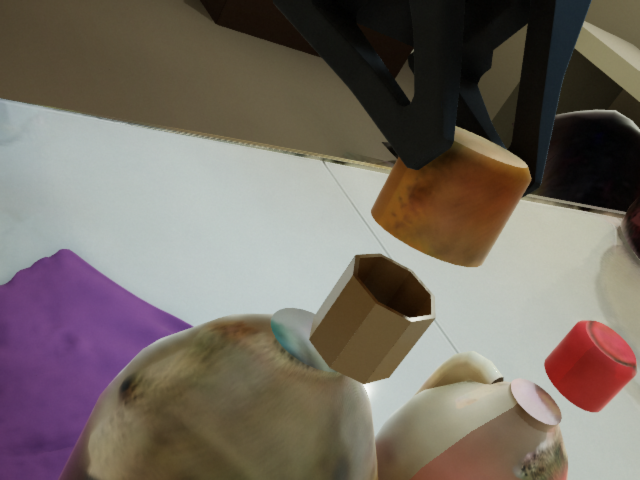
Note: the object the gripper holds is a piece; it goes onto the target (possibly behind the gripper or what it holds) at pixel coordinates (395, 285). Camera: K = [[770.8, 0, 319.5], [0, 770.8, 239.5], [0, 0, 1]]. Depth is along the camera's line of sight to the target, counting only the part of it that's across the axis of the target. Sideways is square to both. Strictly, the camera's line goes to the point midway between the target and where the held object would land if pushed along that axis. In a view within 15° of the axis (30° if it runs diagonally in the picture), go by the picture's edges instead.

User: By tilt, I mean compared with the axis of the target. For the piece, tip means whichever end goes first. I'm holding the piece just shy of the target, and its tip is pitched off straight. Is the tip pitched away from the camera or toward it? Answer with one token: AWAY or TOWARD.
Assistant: TOWARD
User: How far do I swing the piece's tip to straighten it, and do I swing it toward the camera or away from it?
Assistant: 8°, away from the camera
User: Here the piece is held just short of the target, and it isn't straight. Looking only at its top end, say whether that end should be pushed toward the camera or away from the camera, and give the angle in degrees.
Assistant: Toward the camera, 8°
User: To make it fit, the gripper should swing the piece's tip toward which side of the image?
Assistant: Left
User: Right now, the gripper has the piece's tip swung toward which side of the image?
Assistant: Right
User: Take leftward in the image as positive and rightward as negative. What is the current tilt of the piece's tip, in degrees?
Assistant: -9°
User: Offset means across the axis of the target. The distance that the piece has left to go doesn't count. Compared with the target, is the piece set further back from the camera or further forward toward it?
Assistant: Further back
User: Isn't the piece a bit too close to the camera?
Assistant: No
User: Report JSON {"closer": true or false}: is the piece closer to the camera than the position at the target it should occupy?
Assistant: {"closer": false}
